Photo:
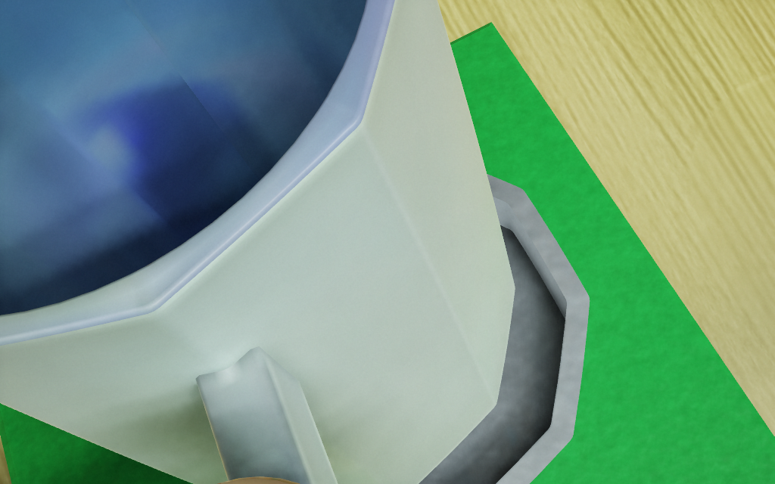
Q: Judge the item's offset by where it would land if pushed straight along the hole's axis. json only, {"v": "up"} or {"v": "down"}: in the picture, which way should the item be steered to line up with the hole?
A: {"v": "down"}

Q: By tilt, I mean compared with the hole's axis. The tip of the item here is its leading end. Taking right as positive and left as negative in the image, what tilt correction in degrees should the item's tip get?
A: -2.9°

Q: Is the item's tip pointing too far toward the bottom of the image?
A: Yes

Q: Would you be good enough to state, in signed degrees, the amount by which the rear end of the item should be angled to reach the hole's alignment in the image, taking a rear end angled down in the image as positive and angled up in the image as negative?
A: +1.8°

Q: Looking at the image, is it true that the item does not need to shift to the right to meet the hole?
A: No

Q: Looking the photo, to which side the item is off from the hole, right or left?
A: Left
